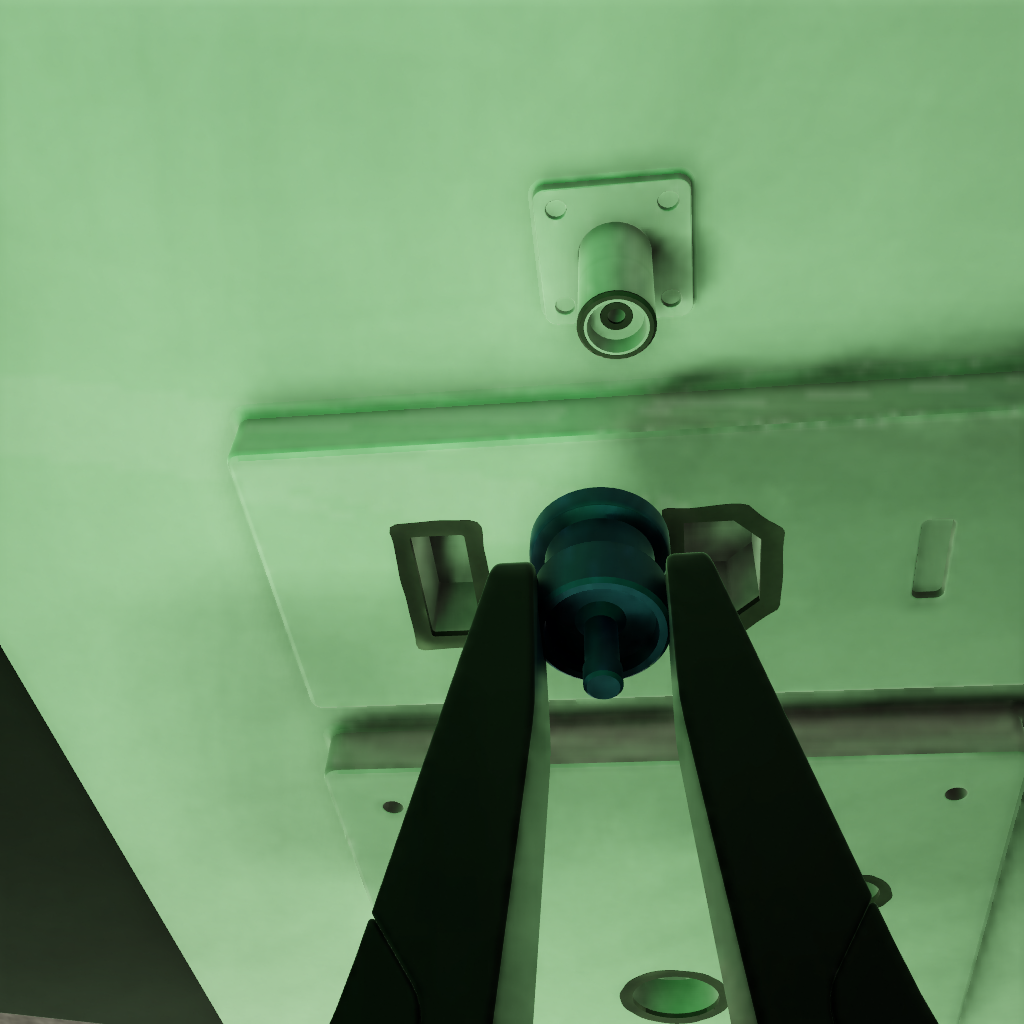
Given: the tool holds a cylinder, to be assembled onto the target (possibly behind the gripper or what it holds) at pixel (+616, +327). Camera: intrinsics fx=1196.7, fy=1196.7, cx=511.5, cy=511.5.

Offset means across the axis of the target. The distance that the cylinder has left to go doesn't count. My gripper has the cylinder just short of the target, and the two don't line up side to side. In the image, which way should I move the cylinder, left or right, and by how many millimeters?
Right, 2.1 mm

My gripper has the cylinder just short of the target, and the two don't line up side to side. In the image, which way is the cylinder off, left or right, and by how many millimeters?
Left, 2.1 mm

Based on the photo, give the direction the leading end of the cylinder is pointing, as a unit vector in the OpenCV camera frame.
[0.05, -0.59, 0.81]

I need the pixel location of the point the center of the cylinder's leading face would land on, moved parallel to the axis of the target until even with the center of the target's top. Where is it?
(599, 461)

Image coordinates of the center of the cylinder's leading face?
(599, 539)

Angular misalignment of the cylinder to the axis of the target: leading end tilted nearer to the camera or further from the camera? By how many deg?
6 degrees further

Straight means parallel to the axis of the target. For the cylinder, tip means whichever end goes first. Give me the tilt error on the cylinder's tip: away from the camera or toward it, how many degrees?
Away from the camera, 6°

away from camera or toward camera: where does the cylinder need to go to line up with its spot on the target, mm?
toward camera, 18.0 mm

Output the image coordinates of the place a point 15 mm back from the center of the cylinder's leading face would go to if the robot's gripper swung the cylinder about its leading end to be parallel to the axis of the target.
(599, 645)

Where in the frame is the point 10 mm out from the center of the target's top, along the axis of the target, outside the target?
(617, 383)

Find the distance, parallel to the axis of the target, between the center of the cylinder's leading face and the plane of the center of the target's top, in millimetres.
13.1 mm

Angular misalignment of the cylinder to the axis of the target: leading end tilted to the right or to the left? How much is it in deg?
1 degree left
